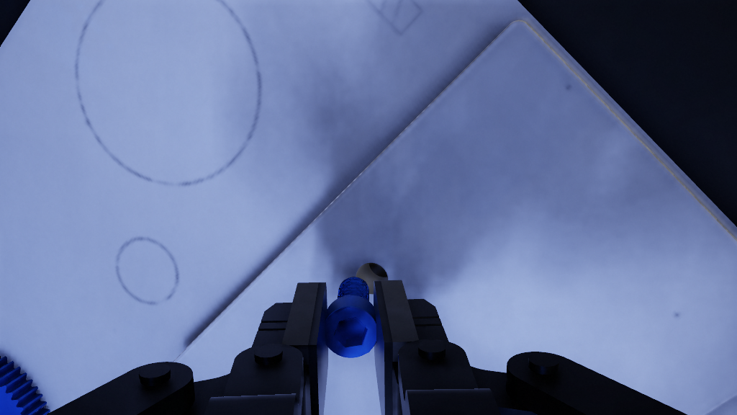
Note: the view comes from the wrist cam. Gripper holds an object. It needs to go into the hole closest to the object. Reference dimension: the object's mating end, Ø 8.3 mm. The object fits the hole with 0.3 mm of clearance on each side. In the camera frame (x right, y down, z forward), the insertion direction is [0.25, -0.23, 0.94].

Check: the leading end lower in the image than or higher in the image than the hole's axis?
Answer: lower
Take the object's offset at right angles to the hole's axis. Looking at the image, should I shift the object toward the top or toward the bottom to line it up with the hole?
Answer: Shift it toward the top of the image.
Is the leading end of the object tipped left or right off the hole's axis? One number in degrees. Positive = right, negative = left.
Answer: -14
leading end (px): (353, 290)
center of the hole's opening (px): (371, 278)
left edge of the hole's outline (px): (356, 277)
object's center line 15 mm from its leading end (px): (352, 311)
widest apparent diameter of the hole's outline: 33 px
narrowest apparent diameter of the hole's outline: 29 px
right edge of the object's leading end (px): (369, 290)
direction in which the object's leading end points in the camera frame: [0.01, -0.22, 0.97]
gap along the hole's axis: 3.8 mm
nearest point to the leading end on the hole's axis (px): (368, 283)
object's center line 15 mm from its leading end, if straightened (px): (337, 311)
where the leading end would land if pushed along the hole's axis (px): (357, 285)
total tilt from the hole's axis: 14°
